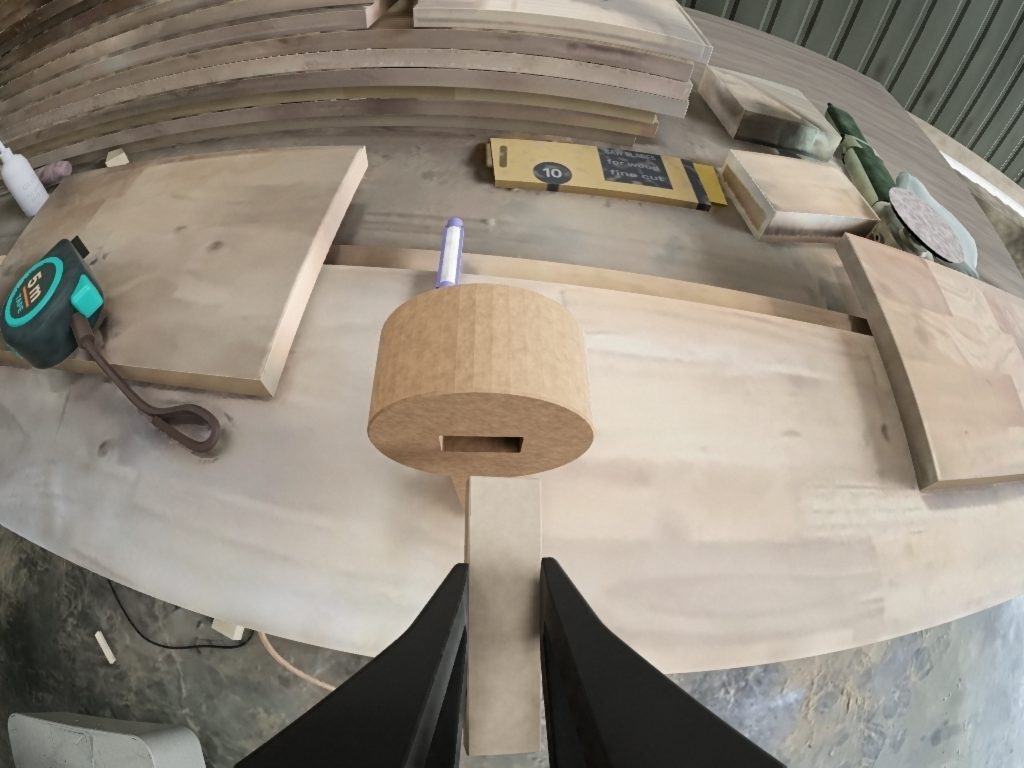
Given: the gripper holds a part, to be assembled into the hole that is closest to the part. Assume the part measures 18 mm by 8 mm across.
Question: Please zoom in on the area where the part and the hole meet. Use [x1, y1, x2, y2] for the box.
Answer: [310, 370, 680, 740]
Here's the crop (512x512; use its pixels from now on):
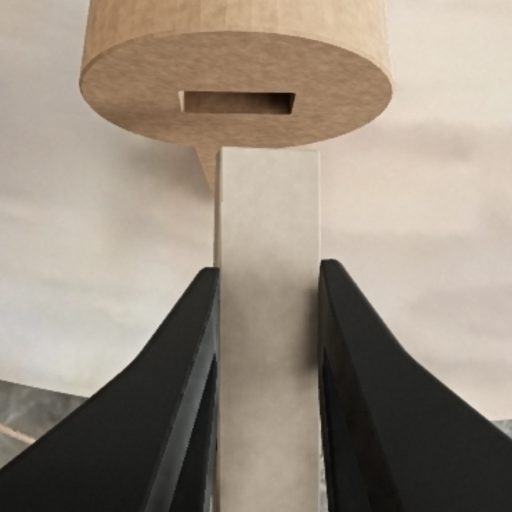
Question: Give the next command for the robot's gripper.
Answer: Swing the part's tail end 7° nearer to the camera, pivoting on its leading end. Roll it 8° anticlockwise, as seen from its tail end. Shift the part 5.5 mm to the left and 1.9 mm nearer to the camera. Then slide it straight in.
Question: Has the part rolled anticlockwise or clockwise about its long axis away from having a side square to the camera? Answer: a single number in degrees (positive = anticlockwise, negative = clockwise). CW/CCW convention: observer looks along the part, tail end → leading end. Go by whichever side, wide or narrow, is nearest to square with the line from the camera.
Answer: -11
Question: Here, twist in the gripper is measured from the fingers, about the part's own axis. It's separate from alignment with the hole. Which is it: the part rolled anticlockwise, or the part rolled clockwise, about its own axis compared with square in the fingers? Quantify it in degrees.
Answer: Clockwise, 11°
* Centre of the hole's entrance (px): (236, 103)
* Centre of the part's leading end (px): (267, 151)
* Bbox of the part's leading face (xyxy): [215, 145, 320, 157]
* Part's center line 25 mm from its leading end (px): (266, 289)
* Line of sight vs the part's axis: 80°
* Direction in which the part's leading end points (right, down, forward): [0.00, -0.93, 0.37]
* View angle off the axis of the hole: 68°
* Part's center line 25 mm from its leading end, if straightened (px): (268, 288)
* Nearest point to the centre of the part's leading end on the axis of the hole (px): (236, 148)
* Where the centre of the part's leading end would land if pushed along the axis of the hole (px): (266, 107)
